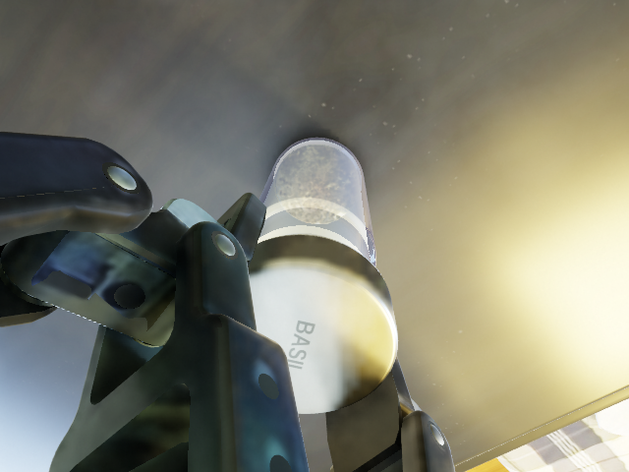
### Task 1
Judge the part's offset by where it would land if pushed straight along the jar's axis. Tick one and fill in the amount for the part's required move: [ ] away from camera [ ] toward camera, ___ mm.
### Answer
Away from camera, 2.2 mm
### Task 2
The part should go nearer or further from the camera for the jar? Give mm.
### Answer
Further, 2.2 mm.
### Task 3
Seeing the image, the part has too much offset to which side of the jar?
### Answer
The right
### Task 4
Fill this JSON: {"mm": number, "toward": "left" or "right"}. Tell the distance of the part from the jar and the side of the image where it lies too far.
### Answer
{"mm": 0.7, "toward": "right"}
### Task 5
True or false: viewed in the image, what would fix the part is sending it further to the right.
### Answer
False
